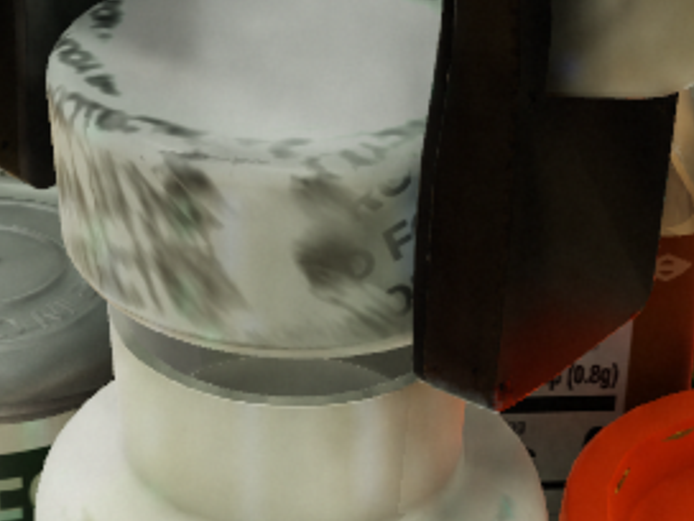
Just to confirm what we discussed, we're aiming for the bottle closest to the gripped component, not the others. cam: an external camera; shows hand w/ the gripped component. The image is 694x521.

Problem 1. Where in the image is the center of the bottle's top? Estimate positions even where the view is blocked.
[290, 298]
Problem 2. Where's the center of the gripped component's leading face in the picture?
[295, 234]
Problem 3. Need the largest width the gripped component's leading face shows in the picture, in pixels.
465 px
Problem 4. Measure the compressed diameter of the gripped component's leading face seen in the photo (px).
242 px
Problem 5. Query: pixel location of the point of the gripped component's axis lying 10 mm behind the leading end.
[295, 126]
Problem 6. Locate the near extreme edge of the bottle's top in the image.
[289, 407]
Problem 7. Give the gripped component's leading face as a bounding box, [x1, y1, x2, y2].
[66, 126, 531, 369]
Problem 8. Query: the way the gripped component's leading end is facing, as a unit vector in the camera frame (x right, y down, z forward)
[0.04, 0.90, 0.43]
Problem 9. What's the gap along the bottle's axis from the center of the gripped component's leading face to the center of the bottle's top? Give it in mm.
7.9 mm
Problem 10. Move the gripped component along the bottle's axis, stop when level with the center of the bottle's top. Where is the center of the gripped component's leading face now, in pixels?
[295, 315]
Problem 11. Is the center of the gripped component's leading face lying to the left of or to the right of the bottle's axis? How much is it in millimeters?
right, 0.4 mm
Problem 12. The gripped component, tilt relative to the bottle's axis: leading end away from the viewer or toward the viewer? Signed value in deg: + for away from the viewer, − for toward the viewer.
1
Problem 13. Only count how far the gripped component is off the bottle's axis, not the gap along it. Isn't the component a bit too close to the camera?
Yes
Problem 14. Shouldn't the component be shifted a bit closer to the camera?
No
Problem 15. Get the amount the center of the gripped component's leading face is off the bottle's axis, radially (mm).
2.8 mm
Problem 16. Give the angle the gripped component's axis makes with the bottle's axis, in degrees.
1°
